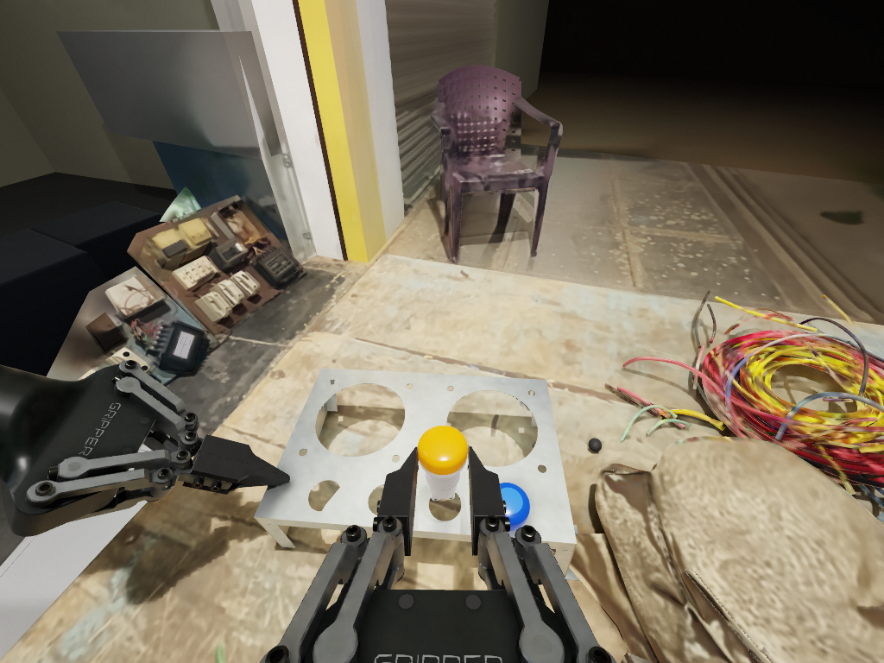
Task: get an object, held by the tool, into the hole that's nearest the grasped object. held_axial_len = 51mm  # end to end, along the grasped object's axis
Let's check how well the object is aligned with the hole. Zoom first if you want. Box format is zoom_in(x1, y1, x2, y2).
zoom_in(370, 440, 490, 560)
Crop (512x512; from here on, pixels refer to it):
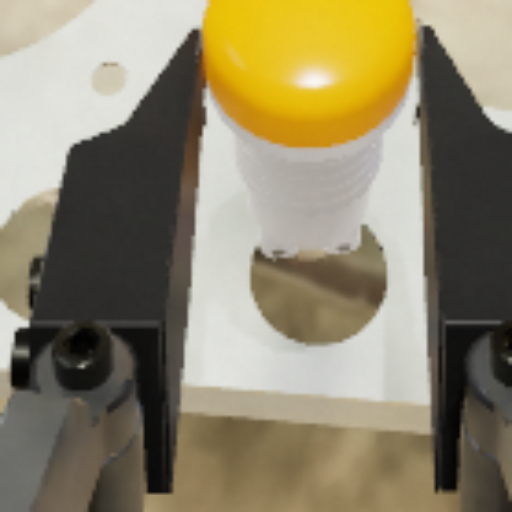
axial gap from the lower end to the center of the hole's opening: 21.9 mm
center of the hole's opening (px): [318, 273]
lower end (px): [307, 222]
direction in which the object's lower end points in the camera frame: [0.00, 0.80, 0.60]

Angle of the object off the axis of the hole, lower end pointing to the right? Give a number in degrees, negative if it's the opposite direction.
-1

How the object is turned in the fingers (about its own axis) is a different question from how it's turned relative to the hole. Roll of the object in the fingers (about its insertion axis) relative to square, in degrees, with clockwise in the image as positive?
-5°

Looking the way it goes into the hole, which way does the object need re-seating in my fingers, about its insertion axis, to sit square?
Clockwise
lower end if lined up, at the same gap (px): [318, 204]

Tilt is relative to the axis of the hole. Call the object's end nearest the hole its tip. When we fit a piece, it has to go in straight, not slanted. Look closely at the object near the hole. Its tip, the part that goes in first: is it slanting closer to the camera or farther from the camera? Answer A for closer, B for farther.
A

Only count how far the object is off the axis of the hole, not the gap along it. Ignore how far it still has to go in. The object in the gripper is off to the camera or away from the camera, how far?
To the camera, 2.7 mm.
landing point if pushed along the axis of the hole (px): [308, 291]
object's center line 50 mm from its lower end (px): [308, 8]
